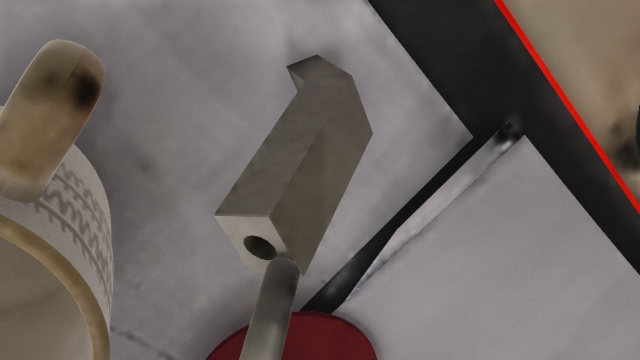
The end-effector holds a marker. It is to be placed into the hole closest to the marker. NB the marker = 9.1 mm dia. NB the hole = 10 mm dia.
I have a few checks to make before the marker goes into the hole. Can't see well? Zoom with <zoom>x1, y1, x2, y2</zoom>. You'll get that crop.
<zoom>190, 170, 380, 360</zoom>
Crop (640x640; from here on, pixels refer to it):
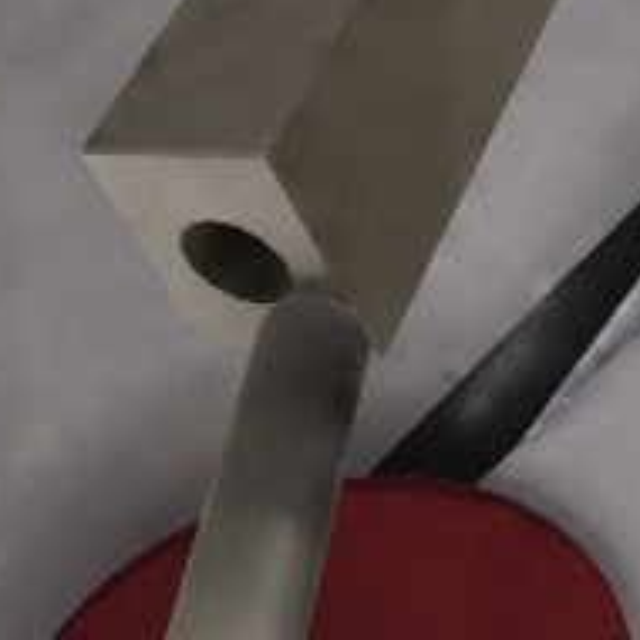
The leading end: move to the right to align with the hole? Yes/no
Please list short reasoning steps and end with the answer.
Leading end at [316, 334], hole at [235, 262]
Gap along the axis ≈ 2.5 mm
Pushed straight in, it lands at [329, 309]
Its miss has a component of 104.0 px to the right
Scale that way ≈ 12.63 px/mm
Offset = 104.0 / 12.63 = 8.2 mm
Answer: no
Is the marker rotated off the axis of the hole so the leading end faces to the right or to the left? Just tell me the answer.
left
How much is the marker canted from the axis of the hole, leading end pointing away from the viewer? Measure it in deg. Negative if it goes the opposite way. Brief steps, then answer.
If it were straight, the marker would be seen about 60° from end-on
It's seen about 46° from end-on
Its rear end leans 60 - 46 = 14° toward the viewer, so its leading end points away from the viewer
Answer: 14
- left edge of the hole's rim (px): [180, 232]
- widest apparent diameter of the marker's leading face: 114 px
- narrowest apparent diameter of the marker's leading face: 80 px
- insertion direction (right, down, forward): [0.36, -0.67, 0.65]
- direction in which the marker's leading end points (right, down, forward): [0.13, -0.57, 0.81]
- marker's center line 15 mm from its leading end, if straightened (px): [233, 493]
